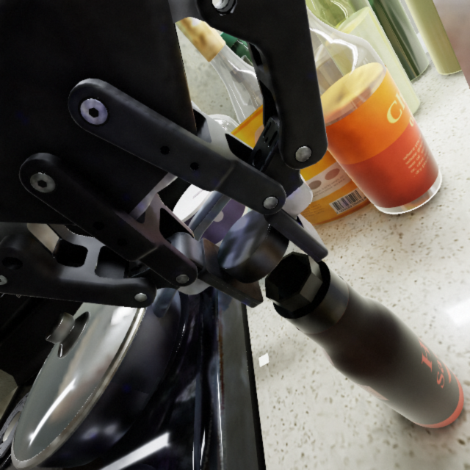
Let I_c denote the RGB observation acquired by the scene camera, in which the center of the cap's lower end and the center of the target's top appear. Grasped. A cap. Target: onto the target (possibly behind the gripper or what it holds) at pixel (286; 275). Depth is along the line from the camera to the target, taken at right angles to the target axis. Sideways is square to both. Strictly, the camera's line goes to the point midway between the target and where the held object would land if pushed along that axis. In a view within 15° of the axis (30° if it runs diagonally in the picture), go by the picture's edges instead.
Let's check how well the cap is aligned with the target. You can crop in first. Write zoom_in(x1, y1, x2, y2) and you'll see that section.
zoom_in(240, 220, 360, 340)
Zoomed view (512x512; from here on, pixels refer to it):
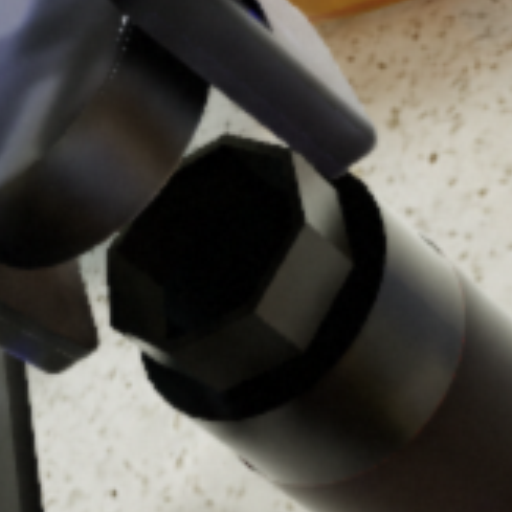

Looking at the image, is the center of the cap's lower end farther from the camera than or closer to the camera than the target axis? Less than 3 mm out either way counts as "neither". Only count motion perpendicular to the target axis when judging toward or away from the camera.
farther

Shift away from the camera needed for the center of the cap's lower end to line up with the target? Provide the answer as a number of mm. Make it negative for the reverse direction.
-4.2

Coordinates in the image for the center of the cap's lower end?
[92, 137]

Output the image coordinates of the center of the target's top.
[199, 237]

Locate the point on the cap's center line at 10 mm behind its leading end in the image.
[26, 82]

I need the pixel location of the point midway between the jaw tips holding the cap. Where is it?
[191, 208]

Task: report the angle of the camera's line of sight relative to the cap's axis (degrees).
59

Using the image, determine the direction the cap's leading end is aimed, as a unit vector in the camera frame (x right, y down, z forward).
[0.70, 0.57, 0.43]

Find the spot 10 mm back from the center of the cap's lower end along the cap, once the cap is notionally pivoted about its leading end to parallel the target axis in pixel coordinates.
[27, 83]

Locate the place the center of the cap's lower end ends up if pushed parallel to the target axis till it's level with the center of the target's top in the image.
[185, 215]

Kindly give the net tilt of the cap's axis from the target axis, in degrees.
2
